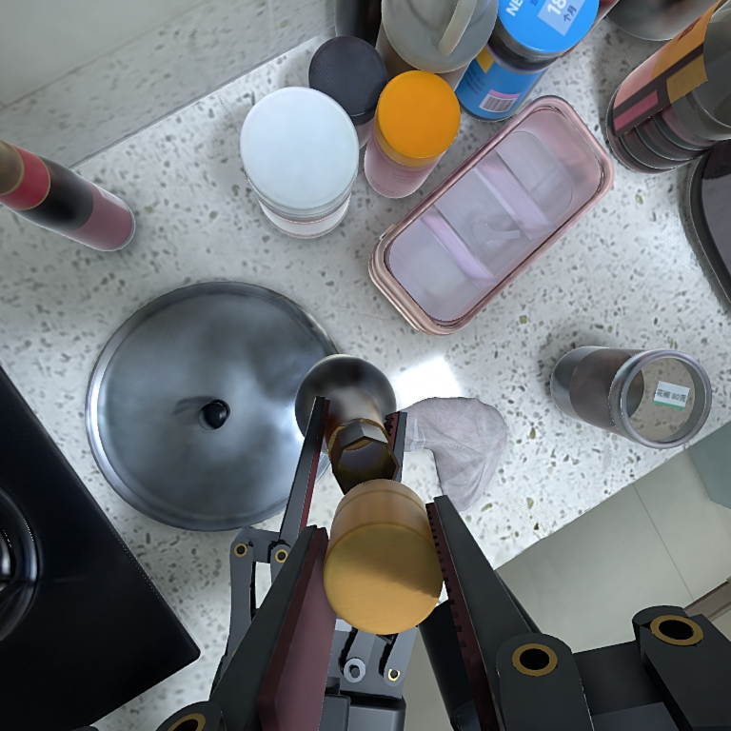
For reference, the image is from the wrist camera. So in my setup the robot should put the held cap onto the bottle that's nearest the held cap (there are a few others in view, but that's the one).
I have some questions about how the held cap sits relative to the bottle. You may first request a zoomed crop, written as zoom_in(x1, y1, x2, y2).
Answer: zoom_in(230, 390, 480, 640)
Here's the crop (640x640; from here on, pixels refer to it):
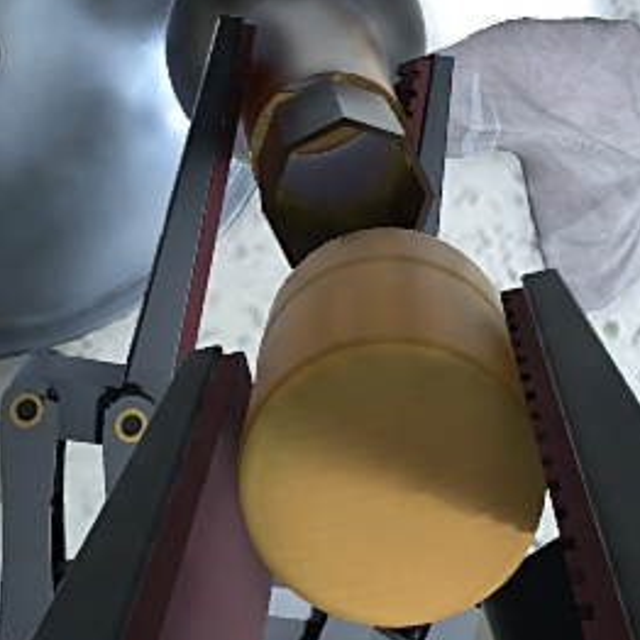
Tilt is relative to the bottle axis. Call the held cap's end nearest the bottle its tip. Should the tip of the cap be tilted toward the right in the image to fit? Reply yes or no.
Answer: no
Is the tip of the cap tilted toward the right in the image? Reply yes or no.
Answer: yes
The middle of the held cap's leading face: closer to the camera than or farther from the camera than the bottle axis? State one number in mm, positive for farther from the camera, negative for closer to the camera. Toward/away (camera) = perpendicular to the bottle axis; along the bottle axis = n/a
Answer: 9.2
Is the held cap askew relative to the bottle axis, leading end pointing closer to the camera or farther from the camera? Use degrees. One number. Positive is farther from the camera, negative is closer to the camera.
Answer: -1
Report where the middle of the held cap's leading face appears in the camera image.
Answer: (387, 343)
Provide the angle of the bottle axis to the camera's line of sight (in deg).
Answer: 19°
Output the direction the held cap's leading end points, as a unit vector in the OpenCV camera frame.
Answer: [0.02, -0.14, 0.99]
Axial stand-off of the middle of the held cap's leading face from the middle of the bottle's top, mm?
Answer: 33.1 mm
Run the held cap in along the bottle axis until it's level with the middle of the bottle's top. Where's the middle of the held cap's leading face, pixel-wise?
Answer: (359, 256)
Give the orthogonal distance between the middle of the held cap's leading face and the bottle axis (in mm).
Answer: 9.3 mm
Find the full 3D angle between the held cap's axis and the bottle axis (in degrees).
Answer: 8°
